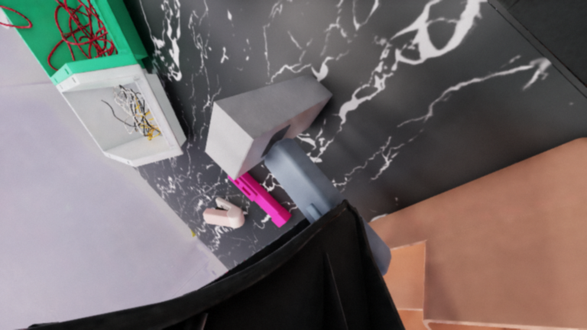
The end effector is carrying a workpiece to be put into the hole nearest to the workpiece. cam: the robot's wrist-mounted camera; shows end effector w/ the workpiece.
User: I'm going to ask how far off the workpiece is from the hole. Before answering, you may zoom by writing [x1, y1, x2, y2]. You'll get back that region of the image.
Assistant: [210, 90, 370, 250]
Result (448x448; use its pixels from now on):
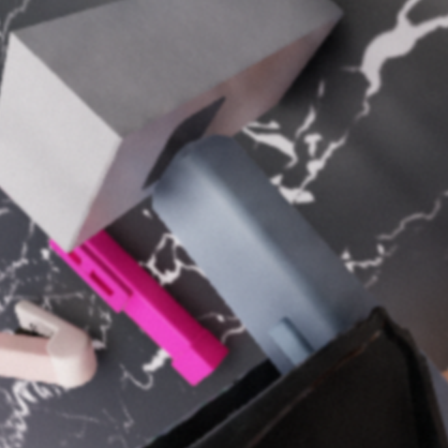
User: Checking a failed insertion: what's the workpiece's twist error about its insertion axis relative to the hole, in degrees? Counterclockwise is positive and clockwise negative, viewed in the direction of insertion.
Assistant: -4°
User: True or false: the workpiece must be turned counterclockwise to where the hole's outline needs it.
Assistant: True
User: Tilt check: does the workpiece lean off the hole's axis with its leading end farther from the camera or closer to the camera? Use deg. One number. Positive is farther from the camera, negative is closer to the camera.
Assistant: 7
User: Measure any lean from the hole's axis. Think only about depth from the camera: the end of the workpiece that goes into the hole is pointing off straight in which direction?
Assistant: Away from the camera
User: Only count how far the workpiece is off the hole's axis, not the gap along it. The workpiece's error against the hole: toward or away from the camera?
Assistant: Away
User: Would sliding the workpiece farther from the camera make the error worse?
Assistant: Yes
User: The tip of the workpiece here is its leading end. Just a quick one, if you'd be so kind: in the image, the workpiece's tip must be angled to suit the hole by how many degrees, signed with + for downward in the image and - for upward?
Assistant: +6°
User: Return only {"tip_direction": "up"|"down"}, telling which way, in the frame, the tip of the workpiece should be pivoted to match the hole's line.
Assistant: {"tip_direction": "down"}
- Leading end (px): (184, 163)
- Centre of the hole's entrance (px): (182, 144)
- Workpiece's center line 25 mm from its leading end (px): (251, 243)
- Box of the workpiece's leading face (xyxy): [145, 128, 224, 197]
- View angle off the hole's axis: 77 degrees
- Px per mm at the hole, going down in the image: 4.6
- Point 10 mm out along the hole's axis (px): (215, 175)
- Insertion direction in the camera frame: [-0.72, -0.69, 0.07]
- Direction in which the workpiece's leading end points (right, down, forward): [-0.63, -0.75, 0.18]
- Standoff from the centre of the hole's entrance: 0.0011 m
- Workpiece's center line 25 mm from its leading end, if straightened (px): (260, 235)
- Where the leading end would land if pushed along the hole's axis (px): (181, 159)
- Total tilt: 9 degrees
